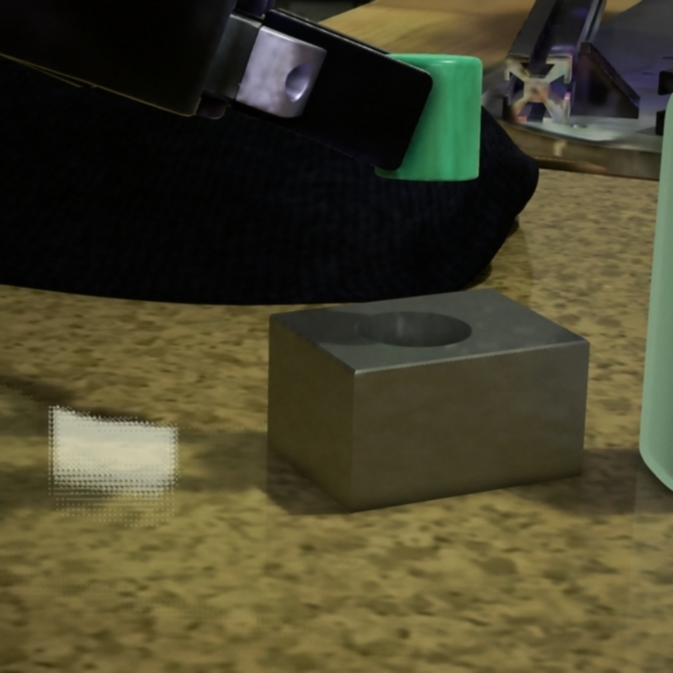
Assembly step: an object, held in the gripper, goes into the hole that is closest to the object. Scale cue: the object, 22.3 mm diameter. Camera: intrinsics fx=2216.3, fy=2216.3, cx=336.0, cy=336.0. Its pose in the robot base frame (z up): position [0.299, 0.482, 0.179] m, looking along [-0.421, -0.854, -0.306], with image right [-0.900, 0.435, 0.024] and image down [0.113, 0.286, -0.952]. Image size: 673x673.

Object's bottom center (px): [426, 175]
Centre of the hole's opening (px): [413, 328]
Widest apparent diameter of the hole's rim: 118 px
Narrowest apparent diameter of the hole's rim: 36 px
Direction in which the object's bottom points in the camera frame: [-0.03, 0.99, 0.17]
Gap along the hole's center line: 35 mm
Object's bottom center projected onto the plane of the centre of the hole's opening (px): [420, 329]
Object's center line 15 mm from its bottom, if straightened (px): [428, 107]
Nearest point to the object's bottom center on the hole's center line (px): [418, 175]

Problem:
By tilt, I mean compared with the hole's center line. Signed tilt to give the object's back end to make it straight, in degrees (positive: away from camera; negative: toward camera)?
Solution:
-8°

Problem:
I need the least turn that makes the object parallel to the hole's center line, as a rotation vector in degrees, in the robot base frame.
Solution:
[-7, 4, 0]

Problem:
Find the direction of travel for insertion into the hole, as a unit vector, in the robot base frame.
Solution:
[0.00, 0.00, -1.00]

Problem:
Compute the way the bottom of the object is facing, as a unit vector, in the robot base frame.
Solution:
[0.07, 0.12, -0.99]
